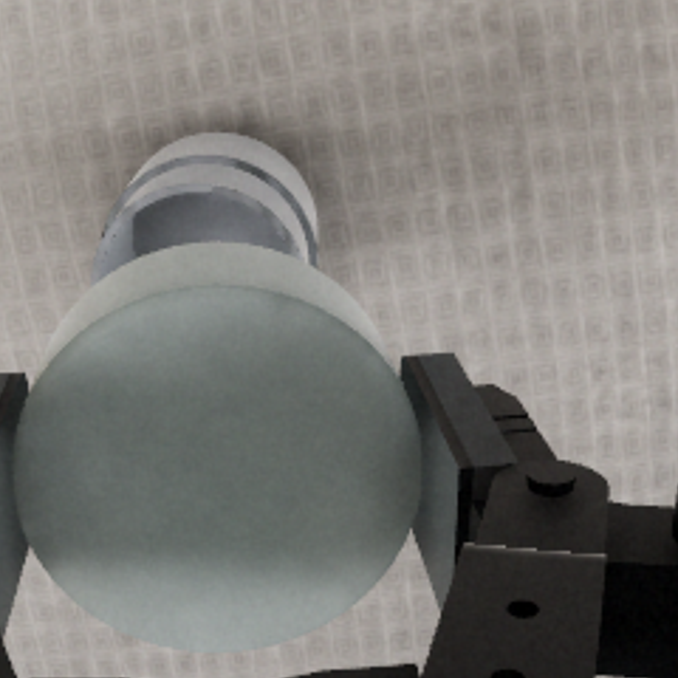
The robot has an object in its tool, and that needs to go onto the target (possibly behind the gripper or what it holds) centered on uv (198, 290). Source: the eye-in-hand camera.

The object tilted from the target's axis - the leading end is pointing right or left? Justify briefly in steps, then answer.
Leading end at (216, 417)
20 mm back along its center line: (217, 479)
If it were straight, that would be at (202, 480)
The difference has a component of 14.3 px right
At about 7.99 px/mm, that's 14.3 / 7.99 = 1.8 mm
Its back end leans asin(1.8 / 20) = 5° that way, so its leading end points left
So: left

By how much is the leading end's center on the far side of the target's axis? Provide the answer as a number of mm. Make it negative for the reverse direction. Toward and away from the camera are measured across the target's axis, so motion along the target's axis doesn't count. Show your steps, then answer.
Leading end at (216, 417), target at (198, 290)
Gap along the axis ≈ 74.4 mm
Pushed straight on, it lands at (246, 270)
Its miss has a component of 32.1 px towards the camera
Scale that way ≈ 4.67 px/mm
Offset = 32.1 / 4.67 = 6.9 mm
So: -6.9
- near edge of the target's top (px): (225, 186)
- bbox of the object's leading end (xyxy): [35, 242, 396, 572]
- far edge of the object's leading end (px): (172, 569)
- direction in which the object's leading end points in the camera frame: [0.03, -0.19, 0.98]
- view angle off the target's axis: 18 degrees
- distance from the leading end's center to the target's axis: 10.9 mm
